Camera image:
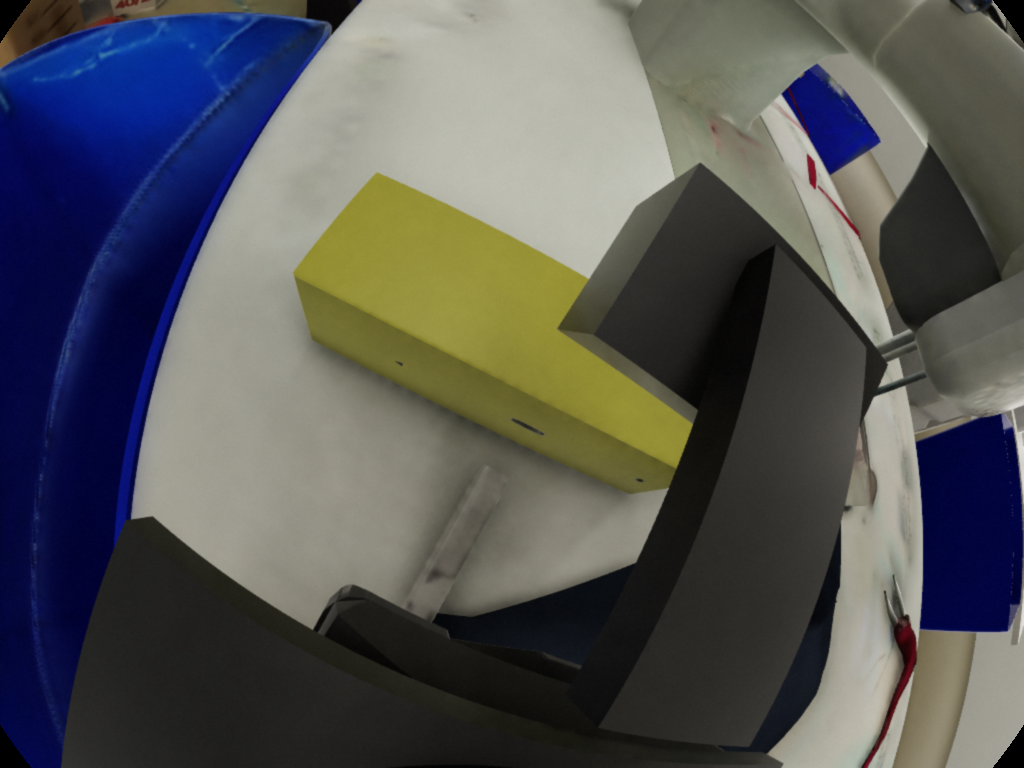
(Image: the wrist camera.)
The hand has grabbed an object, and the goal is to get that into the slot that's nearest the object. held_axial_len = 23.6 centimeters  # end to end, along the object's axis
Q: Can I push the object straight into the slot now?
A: Not yet. Swing the object's back end 6° right and 2° to the near side, pivoting on its leading end. Shift the object 4.6 mm right and 2.7 mm to the near side. Then slide it straight in.
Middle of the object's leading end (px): x=495, y=470
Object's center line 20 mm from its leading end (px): x=467, y=521
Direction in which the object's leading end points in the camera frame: [0.46, -0.82, 0.35]
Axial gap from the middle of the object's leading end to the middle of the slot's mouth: 18.2 mm
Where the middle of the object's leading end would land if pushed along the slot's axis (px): x=514, y=424
